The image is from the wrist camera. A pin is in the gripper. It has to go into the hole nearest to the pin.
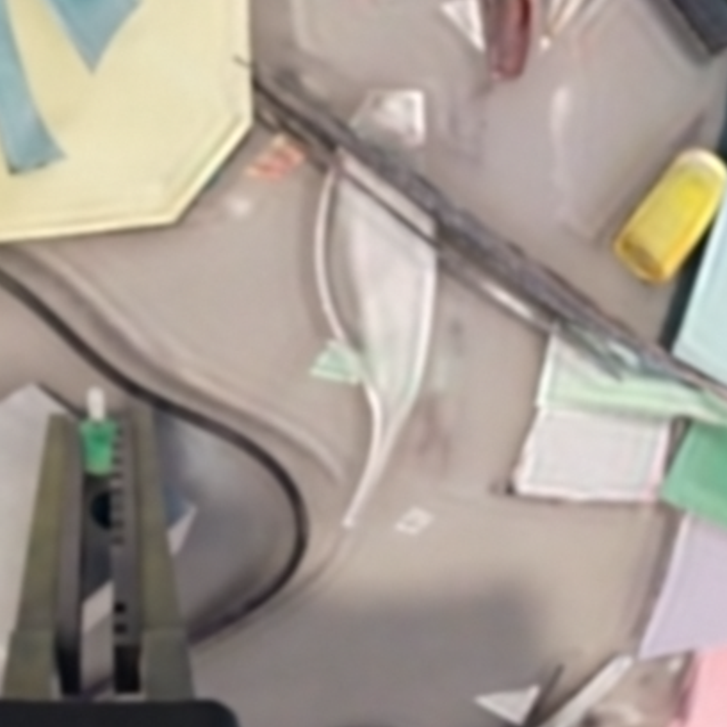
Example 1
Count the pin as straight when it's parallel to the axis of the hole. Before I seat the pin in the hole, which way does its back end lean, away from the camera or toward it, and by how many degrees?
Away from the camera, by 7 degrees.
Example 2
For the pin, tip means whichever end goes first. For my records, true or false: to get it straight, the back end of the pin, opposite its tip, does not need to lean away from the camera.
True
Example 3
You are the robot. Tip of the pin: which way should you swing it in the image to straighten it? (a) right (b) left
b
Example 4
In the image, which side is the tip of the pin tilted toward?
Right
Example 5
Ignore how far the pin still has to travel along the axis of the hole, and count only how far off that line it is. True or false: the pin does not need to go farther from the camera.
True
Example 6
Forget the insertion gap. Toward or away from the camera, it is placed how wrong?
Too far away from the camera
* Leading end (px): x=101, y=464
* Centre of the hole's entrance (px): x=116, y=511
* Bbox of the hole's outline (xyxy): [94, 495, 138, 528]
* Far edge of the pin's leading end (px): x=105, y=452
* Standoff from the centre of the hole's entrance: 10.9 mm
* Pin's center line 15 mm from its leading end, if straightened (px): x=117, y=409
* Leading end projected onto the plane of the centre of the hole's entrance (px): x=90, y=499
